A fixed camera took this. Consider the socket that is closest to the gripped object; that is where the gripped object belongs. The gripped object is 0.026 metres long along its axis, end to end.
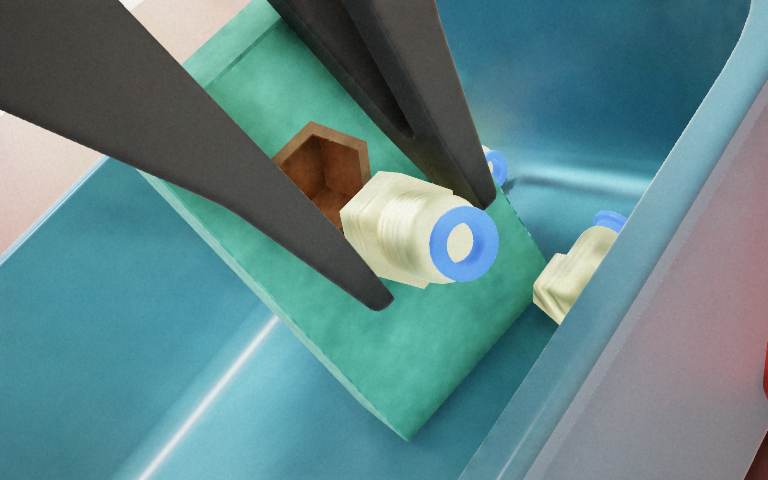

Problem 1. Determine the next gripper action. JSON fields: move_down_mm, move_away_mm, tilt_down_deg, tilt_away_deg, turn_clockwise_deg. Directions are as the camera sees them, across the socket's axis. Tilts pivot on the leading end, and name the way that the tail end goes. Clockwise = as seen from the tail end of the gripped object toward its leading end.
{"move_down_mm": -1.3, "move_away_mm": -3.4, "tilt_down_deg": 5, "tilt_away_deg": 11, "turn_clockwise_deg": 0}
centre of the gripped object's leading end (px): (388, 226)
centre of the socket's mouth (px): (320, 188)
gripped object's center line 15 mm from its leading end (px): (430, 236)
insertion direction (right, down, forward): [-0.53, -0.25, 0.81]
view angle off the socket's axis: 30 degrees
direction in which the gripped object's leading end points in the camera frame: [-0.41, -0.11, 0.90]
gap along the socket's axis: 1.96 cm
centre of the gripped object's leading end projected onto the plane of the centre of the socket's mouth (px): (332, 200)
